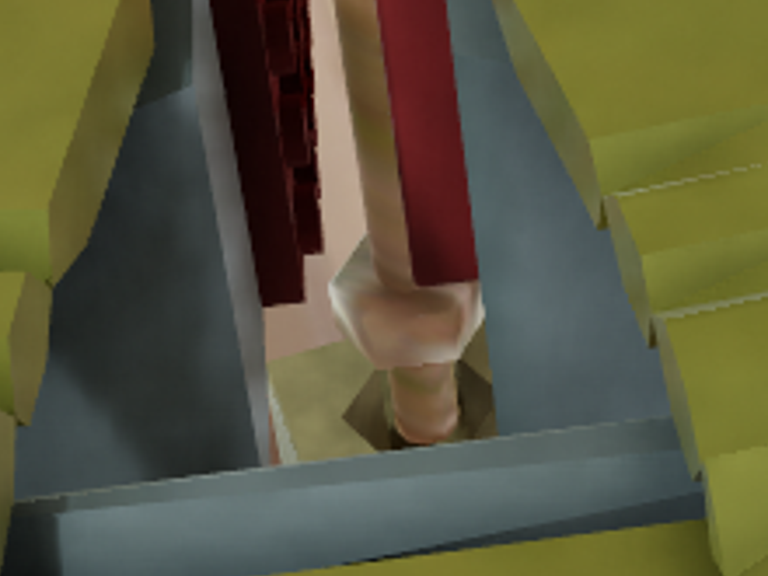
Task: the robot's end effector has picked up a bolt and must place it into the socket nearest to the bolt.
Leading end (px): (427, 420)
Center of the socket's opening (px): (421, 405)
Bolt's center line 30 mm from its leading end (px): (383, 102)
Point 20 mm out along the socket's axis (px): (385, 183)
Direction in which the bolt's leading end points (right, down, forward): [0.06, 0.80, 0.60]
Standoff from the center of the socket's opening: 1.4 mm
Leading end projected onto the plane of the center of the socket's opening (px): (430, 436)
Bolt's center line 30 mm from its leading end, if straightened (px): (372, 75)
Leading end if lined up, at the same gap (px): (418, 390)

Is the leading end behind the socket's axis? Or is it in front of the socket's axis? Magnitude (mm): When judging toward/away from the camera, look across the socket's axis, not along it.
In front, 3.4 mm

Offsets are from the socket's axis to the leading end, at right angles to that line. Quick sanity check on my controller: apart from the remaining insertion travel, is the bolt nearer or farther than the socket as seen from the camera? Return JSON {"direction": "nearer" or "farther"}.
{"direction": "nearer"}

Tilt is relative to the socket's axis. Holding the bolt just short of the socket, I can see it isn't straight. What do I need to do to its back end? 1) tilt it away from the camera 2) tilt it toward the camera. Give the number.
1
